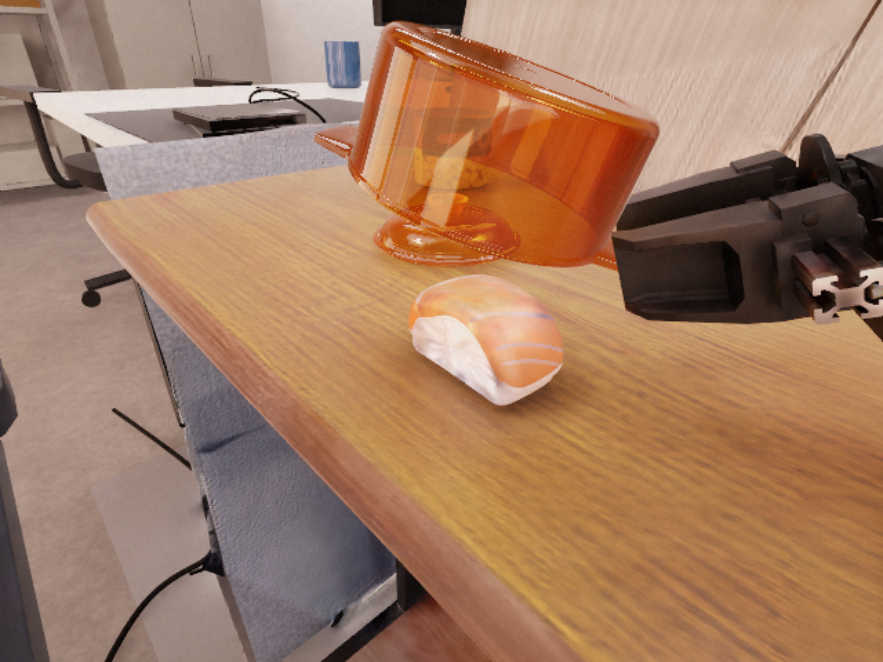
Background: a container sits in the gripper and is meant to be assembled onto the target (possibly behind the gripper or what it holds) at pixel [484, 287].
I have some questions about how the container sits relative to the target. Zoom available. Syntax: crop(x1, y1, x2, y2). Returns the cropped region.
crop(270, 0, 750, 480)
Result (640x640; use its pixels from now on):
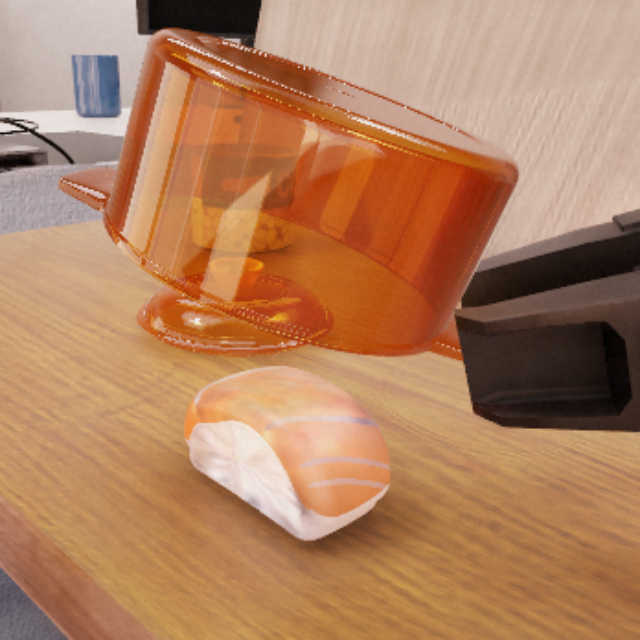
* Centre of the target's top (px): (285,383)
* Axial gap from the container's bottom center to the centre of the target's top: 29.0 mm
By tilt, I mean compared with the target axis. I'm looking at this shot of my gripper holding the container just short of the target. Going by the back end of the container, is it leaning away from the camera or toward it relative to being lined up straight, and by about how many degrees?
Toward the camera, 3°
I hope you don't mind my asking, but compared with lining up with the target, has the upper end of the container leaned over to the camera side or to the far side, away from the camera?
Camera side
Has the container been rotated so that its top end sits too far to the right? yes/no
yes
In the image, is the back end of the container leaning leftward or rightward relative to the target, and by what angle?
Rightward, 17°
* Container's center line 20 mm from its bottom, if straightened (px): (283,174)
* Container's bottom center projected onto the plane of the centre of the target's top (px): (273,374)
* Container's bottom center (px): (279,263)
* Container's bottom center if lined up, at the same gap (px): (293,269)
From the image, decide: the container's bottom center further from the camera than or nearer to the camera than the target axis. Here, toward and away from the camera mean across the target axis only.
Further
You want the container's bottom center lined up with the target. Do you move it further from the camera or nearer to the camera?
Nearer
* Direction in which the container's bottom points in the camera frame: [-0.30, 0.79, 0.54]
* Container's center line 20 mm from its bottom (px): (309,179)
